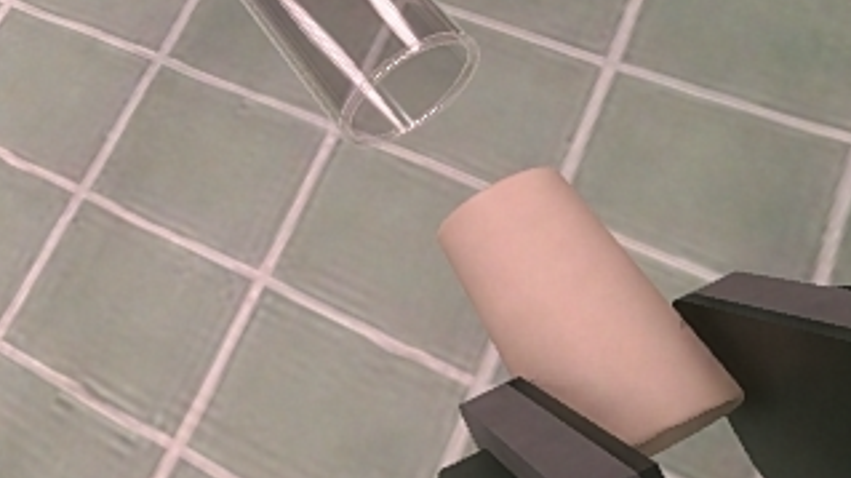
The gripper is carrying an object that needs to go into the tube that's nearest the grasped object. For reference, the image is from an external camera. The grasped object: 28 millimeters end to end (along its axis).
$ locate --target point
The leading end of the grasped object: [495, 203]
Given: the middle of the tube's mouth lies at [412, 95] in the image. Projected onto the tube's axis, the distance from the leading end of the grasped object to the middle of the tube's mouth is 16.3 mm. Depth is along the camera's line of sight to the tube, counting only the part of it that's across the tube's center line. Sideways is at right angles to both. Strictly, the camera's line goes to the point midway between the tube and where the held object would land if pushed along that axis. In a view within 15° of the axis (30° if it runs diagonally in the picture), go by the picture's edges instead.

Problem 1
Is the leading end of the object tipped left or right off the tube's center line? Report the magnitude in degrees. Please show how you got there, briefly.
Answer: Leading end at [495, 203]
20 mm back along its center line: [608, 370]
If it were straight, that would be at [624, 359]
The difference has a component of 18.8 px left
At about 9.97 px/mm, that's 18.8 / 9.97 = 1.9 mm
Its back end leans asin(1.9 / 20) = 5° that way, so its leading end points right
Answer: 5° right
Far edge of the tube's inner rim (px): [430, 117]
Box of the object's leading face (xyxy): [433, 163, 557, 241]
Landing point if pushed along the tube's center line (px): [408, 98]
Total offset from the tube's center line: 0.6 mm
